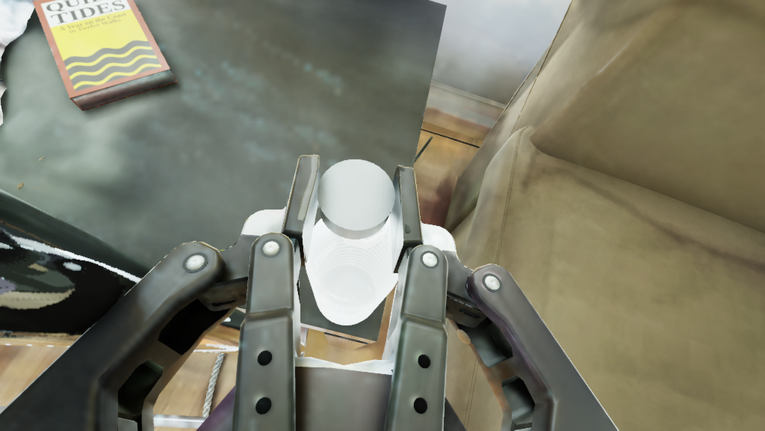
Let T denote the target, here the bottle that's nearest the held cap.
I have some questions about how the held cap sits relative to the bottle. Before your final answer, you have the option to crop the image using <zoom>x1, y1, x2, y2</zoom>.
<zoom>260, 140, 390, 270</zoom>
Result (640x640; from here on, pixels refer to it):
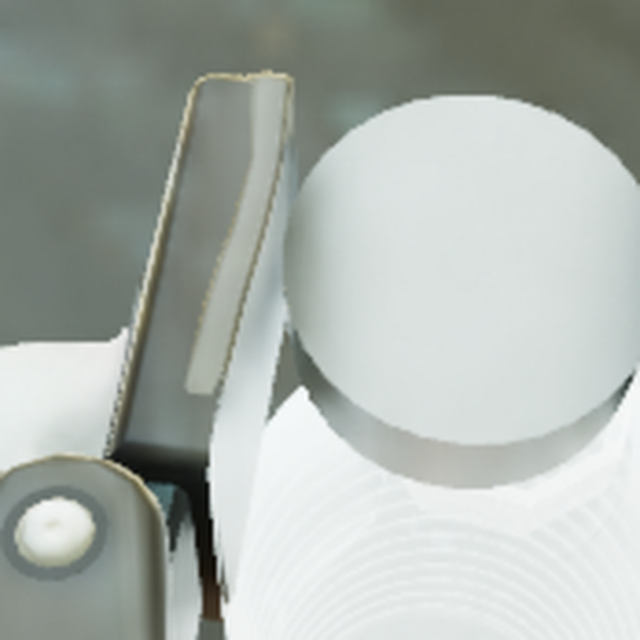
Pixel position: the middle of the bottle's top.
(509, 376)
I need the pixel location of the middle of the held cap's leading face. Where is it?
(467, 321)
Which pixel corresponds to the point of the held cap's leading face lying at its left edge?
(293, 289)
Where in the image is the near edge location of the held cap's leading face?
(437, 487)
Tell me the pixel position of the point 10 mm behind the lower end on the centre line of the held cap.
(475, 272)
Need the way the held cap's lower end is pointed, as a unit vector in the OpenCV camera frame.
[-0.14, 0.35, 0.93]
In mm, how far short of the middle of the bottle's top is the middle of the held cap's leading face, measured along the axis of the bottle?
9 mm
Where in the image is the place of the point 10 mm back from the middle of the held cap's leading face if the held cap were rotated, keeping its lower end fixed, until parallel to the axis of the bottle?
(475, 265)
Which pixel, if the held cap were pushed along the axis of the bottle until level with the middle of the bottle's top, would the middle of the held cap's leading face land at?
(461, 367)
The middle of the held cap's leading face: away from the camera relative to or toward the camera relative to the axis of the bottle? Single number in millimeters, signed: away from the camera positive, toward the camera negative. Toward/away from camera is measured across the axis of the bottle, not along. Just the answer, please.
0
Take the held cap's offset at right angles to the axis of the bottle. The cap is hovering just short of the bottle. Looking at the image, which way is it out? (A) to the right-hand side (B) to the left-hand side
B
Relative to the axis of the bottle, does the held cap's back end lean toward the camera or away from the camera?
toward
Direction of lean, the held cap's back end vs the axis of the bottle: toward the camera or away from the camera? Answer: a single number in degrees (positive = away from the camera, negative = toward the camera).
-3
